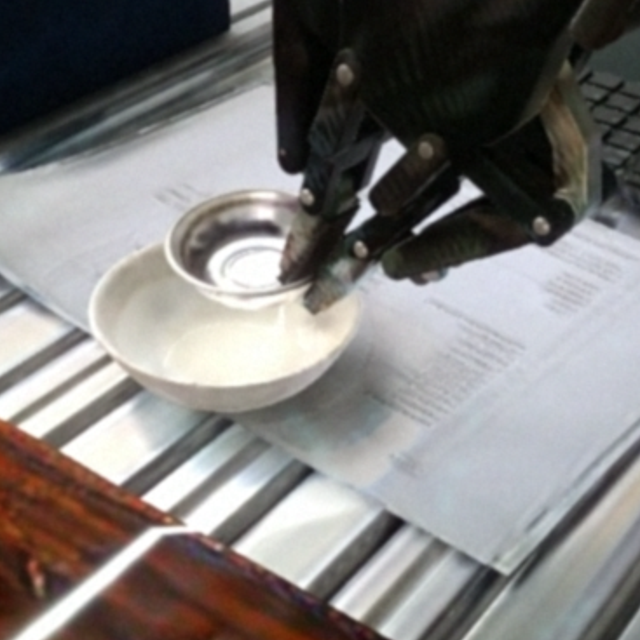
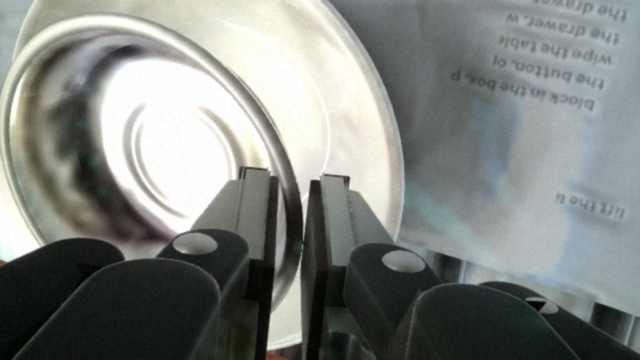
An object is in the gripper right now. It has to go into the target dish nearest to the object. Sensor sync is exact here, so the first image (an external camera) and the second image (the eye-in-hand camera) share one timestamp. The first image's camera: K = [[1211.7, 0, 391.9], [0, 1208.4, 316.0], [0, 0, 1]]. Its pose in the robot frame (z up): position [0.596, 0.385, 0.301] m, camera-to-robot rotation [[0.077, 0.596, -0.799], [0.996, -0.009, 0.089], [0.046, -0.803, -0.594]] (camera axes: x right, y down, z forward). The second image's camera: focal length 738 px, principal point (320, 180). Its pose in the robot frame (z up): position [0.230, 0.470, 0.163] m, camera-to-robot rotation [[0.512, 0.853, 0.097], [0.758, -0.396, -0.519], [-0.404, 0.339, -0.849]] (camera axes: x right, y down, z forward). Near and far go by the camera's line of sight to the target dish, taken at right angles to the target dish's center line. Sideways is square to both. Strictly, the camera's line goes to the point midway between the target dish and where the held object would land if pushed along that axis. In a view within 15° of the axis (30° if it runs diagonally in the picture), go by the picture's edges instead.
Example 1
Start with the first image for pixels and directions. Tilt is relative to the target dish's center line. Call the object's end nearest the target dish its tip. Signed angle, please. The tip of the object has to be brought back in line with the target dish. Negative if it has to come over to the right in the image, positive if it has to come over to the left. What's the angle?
3°
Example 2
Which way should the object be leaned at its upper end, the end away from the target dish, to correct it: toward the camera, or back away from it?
Back away from it
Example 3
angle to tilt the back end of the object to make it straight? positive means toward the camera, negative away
-4°
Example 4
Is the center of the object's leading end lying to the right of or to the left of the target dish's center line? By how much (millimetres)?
Right, 12.1 mm
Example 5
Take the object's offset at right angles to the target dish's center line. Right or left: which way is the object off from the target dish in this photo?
It's off to the right.
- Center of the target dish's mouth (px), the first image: (226, 302)
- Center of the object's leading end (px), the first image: (258, 271)
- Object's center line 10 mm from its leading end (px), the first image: (256, 249)
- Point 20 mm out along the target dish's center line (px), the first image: (224, 258)
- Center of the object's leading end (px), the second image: (184, 159)
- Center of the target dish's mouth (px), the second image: (184, 160)
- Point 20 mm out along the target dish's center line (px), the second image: (128, 192)
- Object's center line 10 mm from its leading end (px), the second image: (155, 180)
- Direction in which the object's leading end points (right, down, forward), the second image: [0.40, -0.41, 0.82]
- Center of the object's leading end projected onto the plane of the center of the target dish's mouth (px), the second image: (222, 137)
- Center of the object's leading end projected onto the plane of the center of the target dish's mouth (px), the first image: (259, 302)
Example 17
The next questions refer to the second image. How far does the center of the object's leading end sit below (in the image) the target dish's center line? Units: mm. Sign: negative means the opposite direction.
-0.3
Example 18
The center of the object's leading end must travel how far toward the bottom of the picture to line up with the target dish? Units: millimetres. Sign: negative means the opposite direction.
+0.3
